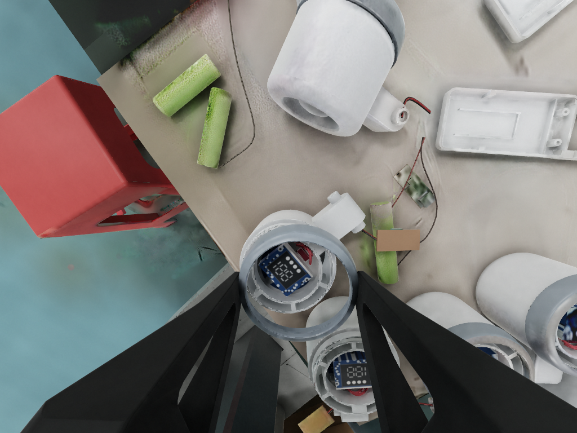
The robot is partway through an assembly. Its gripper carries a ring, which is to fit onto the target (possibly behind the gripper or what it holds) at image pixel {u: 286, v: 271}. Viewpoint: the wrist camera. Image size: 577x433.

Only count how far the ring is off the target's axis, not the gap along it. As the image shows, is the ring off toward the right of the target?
Yes

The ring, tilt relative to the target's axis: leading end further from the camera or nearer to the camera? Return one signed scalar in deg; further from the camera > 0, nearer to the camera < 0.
-3
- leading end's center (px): (297, 280)
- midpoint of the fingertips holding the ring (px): (297, 280)
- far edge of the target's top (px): (284, 314)
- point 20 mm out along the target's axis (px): (284, 288)
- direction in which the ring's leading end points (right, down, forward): [0.03, -0.21, 0.98]
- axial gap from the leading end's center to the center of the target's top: 9.6 mm
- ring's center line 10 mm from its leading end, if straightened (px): (297, 289)
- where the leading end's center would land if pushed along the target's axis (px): (297, 272)
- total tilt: 3 degrees
